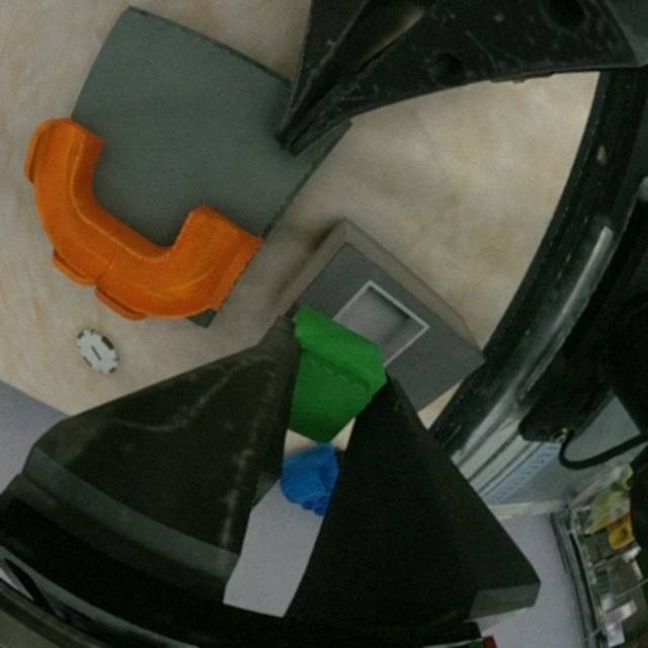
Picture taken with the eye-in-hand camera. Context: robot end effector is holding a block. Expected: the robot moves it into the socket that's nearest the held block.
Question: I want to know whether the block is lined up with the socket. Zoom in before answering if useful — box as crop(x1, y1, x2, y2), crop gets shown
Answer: crop(180, 160, 490, 470)
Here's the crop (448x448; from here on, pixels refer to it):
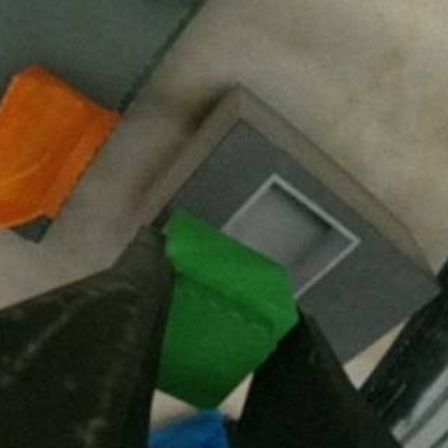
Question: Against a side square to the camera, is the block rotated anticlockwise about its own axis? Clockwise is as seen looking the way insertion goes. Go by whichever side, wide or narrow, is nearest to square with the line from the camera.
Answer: no
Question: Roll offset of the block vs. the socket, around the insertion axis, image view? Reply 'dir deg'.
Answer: ccw 6
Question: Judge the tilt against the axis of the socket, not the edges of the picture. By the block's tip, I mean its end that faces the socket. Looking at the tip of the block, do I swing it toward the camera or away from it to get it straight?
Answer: Toward
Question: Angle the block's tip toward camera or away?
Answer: toward
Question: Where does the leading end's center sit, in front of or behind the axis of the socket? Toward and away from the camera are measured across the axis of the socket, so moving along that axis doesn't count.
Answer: in front
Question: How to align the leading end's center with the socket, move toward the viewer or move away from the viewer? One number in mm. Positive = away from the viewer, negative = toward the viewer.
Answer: +5.7
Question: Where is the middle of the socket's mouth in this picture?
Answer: (276, 250)
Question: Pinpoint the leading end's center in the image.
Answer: (198, 286)
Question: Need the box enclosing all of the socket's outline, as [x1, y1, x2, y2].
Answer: [198, 179, 354, 309]
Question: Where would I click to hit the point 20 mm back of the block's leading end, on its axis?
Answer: (191, 341)
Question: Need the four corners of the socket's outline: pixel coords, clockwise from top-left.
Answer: (275, 179), (354, 242), (276, 309), (198, 259)
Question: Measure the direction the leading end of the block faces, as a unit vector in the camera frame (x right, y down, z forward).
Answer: [0.04, -0.47, 0.88]
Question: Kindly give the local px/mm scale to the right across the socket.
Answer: 3.5
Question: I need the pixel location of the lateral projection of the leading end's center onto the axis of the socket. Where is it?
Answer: (283, 302)
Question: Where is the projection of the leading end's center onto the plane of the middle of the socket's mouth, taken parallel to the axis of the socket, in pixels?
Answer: (203, 235)
